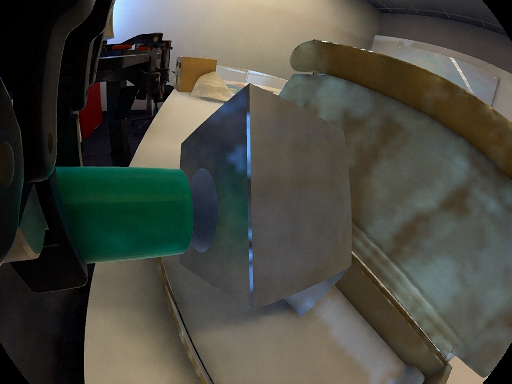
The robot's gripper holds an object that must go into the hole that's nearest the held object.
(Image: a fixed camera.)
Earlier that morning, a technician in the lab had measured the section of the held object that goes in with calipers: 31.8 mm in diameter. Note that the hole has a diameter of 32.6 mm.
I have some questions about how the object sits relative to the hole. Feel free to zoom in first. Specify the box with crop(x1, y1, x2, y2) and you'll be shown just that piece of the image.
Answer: crop(0, 60, 270, 330)
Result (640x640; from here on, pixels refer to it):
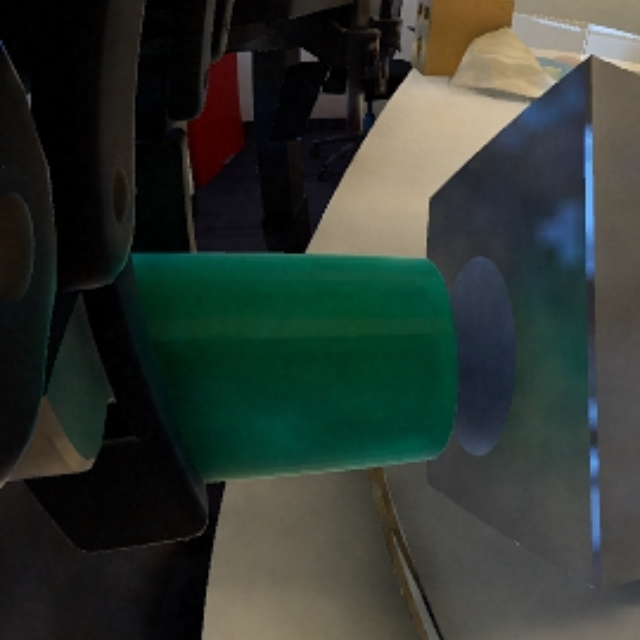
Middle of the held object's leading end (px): (423, 359)
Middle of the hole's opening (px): (470, 356)
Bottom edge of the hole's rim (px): (472, 455)
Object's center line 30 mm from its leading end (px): (233, 366)
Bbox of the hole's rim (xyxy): [440, 257, 515, 455]
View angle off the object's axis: 72°
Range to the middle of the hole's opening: 8.1 cm
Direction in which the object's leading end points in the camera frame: [0.77, 0.00, 0.64]

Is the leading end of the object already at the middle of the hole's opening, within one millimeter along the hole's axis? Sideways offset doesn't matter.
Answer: No
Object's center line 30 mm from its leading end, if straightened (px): (233, 354)
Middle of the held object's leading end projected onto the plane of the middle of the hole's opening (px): (469, 360)
